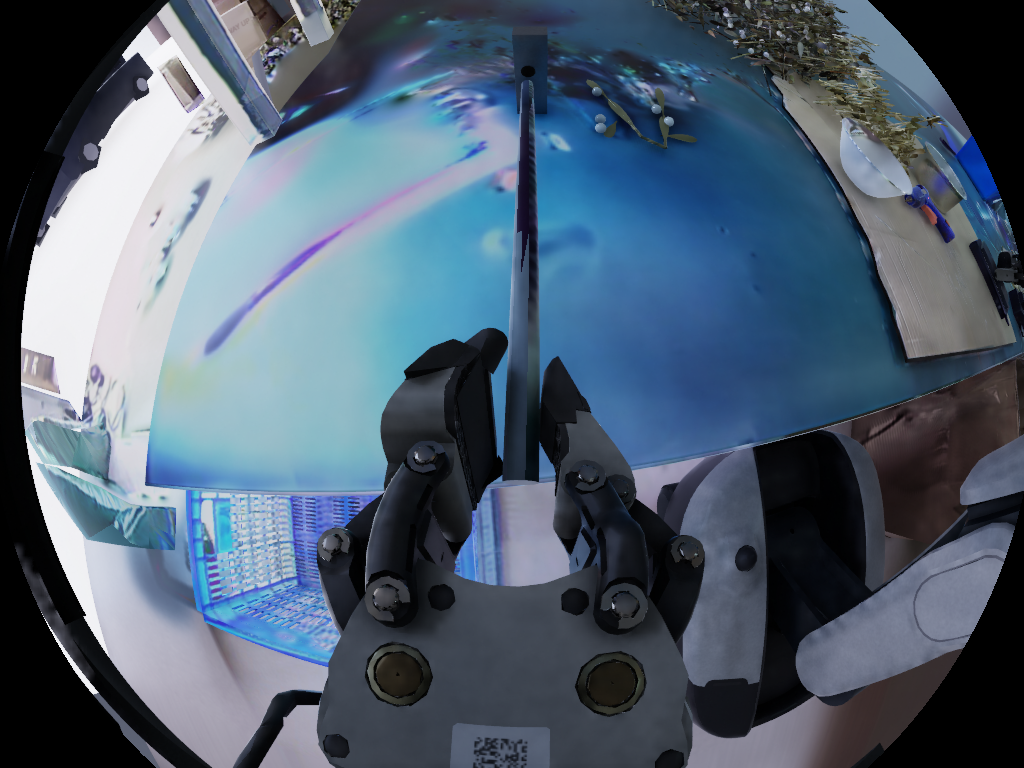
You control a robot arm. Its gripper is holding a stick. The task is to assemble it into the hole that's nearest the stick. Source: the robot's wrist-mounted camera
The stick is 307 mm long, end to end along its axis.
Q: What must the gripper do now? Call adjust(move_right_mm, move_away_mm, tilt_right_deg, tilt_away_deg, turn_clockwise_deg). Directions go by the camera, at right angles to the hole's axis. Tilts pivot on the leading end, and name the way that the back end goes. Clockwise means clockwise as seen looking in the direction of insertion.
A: adjust(0.0, -7.6, -1, 10, 0)
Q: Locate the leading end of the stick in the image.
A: x=527, y=85
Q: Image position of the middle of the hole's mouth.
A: x=528, y=71
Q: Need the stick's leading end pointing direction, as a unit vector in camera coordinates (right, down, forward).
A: [0.03, -0.92, 0.40]
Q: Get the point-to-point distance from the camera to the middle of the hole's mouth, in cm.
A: 35.0 cm
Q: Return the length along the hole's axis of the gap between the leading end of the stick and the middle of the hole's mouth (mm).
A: 14 mm
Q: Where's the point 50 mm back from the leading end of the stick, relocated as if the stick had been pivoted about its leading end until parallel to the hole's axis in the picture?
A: x=525, y=114
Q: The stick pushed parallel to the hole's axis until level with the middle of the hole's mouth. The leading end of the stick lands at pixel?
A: x=527, y=78
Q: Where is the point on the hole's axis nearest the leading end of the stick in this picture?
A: x=527, y=78
